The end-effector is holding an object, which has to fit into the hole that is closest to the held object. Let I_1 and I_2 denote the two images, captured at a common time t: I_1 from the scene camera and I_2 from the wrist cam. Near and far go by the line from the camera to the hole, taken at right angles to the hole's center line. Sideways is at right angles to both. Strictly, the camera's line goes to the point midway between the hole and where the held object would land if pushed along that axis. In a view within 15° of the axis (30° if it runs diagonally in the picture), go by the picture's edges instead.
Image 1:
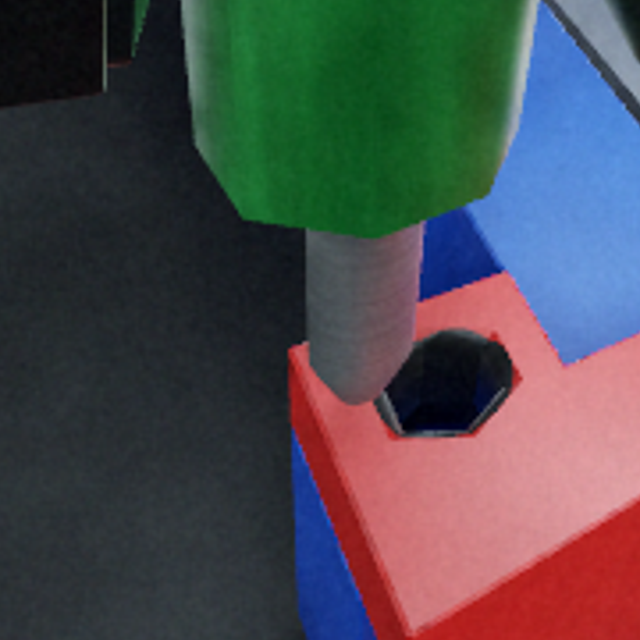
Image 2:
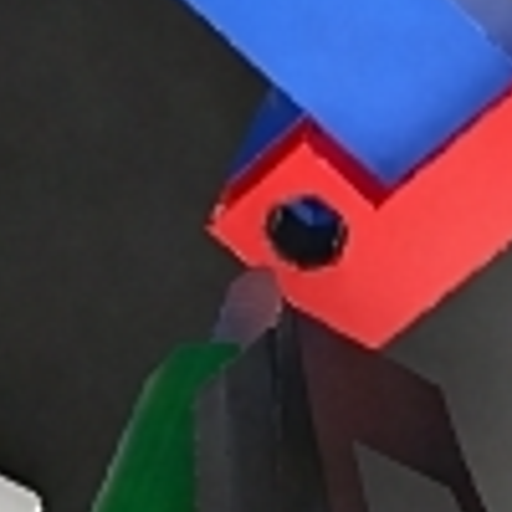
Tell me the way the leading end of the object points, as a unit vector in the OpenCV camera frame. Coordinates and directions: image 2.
[0.15, -0.45, 0.88]
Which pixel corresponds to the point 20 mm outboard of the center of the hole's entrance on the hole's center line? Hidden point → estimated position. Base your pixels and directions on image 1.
(466, 201)
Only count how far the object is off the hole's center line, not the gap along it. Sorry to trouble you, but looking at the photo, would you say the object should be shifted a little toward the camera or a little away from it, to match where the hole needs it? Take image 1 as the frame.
away
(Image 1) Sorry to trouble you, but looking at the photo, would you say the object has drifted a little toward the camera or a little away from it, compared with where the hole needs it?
toward
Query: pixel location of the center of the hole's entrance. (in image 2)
(305, 233)
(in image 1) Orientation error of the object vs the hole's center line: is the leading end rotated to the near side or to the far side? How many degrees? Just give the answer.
1 degree to the far side
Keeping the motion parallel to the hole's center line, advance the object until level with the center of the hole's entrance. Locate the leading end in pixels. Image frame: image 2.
(269, 260)
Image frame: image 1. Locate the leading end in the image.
(360, 388)
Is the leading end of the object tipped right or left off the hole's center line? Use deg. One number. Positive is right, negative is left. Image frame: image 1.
0
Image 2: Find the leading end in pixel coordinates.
(264, 273)
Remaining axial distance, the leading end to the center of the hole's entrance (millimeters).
3.0 mm
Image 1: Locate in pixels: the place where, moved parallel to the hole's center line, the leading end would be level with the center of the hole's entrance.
(359, 412)
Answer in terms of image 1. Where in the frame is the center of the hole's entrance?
(446, 380)
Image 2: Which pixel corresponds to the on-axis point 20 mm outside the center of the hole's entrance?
(273, 329)
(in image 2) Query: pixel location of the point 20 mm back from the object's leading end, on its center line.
(229, 376)
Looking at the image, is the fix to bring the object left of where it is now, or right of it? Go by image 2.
The fix is to bring it right.
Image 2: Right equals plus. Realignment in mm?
2.8 mm
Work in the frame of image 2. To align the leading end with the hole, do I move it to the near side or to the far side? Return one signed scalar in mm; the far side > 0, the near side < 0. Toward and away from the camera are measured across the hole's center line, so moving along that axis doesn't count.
-4.9
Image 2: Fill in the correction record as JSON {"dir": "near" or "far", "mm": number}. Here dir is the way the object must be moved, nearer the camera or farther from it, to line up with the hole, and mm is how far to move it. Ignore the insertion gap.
{"dir": "near", "mm": 4.9}
